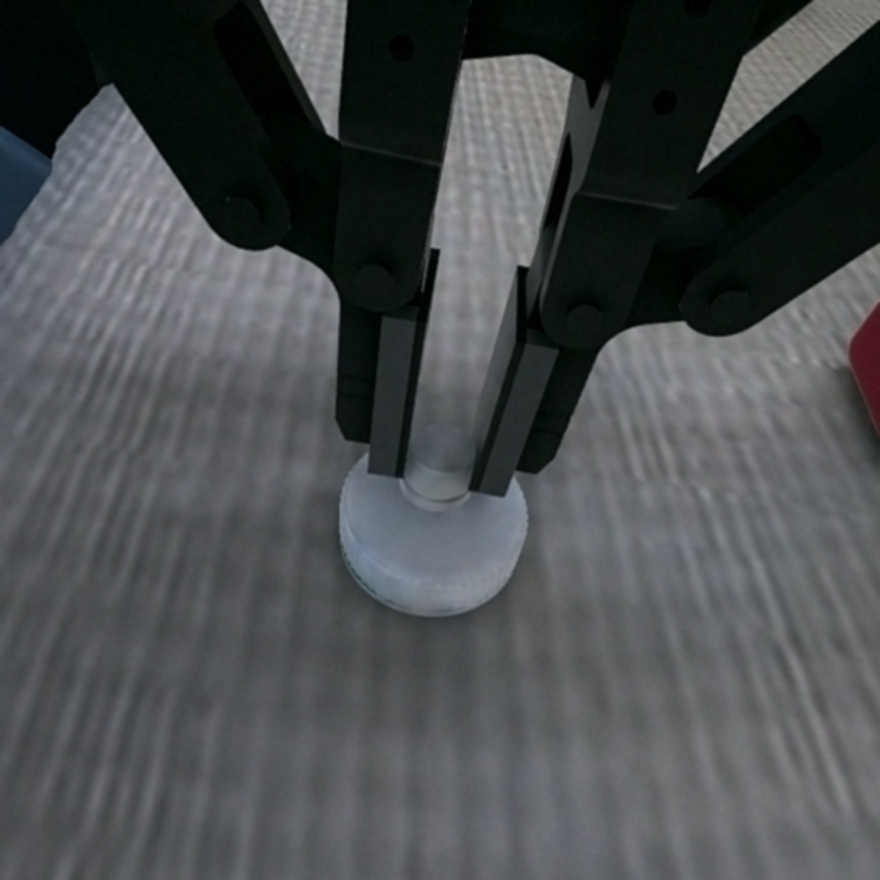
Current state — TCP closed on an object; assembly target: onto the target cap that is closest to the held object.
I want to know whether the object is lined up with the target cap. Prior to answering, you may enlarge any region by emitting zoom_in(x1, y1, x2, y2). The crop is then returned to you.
zoom_in(210, 300, 590, 680)
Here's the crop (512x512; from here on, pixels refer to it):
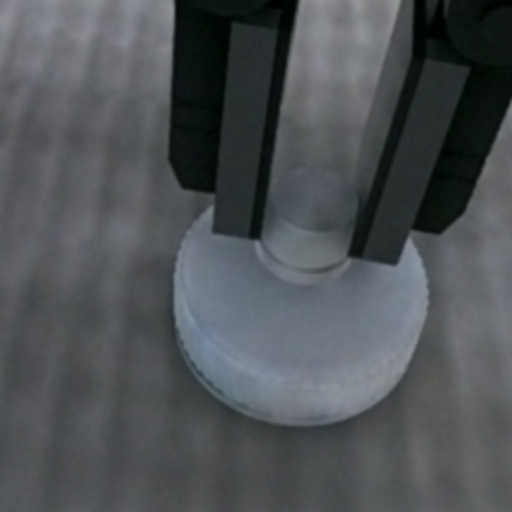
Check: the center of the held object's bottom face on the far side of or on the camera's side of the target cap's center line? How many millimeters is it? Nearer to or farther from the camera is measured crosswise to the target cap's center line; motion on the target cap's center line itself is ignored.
far side, 0.1 mm
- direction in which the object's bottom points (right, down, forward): [-0.13, 0.66, 0.74]
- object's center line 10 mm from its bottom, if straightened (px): (312, 202)
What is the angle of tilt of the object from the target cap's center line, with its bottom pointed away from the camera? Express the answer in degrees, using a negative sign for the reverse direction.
-2
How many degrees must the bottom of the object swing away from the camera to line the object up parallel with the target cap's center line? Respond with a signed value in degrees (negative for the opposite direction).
2
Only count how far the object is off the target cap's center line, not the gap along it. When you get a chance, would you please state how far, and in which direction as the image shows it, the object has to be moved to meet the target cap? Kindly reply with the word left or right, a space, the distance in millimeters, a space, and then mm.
right 0.6 mm
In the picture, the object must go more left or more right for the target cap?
More right
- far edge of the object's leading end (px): (311, 210)
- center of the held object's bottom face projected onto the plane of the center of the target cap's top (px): (300, 268)
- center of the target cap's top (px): (304, 269)
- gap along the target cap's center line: 5.5 mm
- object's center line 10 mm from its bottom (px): (313, 200)
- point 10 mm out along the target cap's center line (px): (312, 228)
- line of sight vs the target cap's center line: 36 degrees
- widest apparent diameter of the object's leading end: 98 px
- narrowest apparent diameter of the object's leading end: 74 px
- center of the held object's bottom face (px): (304, 246)
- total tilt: 2 degrees
